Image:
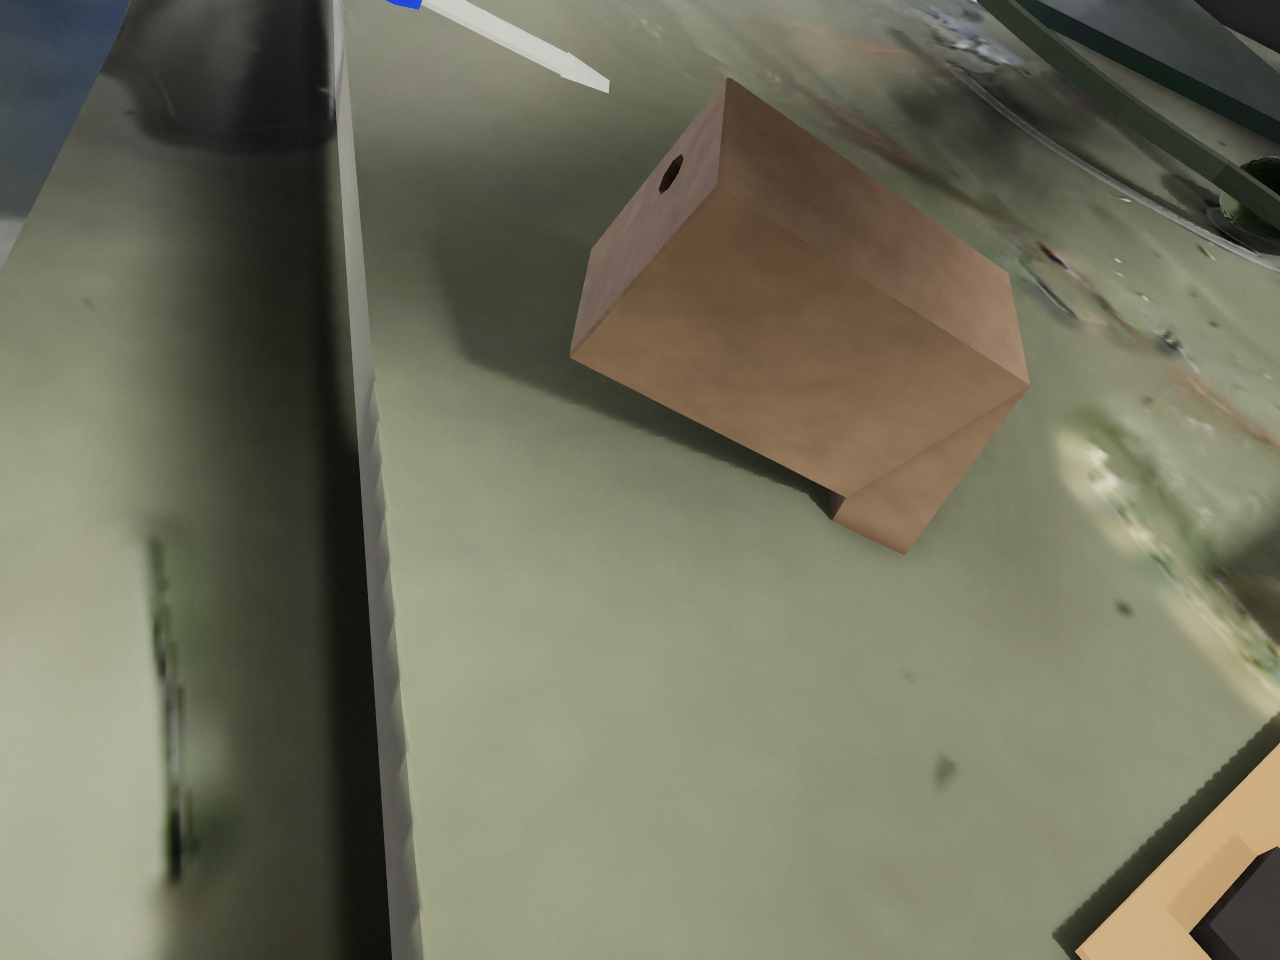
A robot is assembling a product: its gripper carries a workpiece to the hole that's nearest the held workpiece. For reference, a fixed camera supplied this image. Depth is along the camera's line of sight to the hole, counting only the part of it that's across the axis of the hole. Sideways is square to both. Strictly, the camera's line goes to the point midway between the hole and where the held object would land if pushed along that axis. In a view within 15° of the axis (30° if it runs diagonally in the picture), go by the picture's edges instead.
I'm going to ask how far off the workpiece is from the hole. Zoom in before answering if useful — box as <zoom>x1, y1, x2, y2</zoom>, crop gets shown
<zoom>340, 0, 730, 390</zoom>
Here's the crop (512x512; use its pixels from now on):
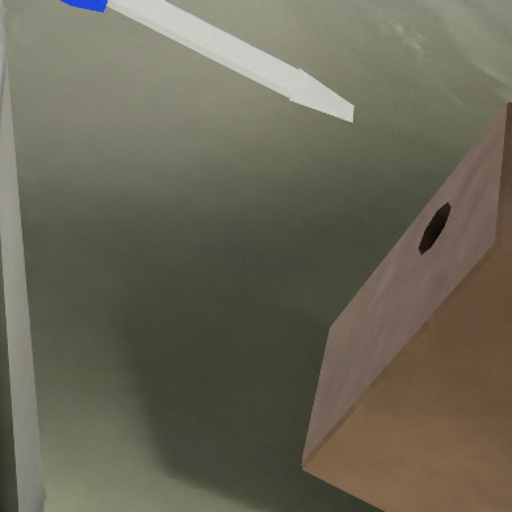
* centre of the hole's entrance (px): (434, 228)
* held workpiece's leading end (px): (353, 114)
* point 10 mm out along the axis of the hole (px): (362, 183)
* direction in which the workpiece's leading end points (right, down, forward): [0.88, 0.28, 0.40]

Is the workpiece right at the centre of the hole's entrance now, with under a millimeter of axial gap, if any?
no
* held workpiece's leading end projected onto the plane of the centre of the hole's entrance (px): (468, 189)

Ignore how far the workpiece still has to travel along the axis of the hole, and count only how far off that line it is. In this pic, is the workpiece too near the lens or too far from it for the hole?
Too near

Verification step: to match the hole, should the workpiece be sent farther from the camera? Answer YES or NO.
YES

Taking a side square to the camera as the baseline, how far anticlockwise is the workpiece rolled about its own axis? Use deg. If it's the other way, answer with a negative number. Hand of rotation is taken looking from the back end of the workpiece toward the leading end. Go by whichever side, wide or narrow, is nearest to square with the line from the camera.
-31

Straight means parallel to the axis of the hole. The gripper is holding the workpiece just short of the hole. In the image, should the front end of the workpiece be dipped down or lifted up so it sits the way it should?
down

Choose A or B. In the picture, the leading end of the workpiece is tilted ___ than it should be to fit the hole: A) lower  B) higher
B
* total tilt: 7°
